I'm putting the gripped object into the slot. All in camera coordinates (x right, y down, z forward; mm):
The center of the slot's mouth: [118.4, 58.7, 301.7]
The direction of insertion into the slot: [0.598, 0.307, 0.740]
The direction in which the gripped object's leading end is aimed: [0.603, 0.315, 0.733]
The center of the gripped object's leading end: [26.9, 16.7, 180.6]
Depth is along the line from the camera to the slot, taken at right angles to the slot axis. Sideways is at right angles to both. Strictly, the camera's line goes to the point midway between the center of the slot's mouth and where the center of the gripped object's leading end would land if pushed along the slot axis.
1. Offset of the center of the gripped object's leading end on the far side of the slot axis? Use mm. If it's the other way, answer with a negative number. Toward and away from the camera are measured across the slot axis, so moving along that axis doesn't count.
-7
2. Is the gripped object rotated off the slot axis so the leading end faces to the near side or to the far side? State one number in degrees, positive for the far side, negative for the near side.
-0.6
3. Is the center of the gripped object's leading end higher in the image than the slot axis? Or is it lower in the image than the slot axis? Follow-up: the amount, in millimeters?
Lower, 4 mm
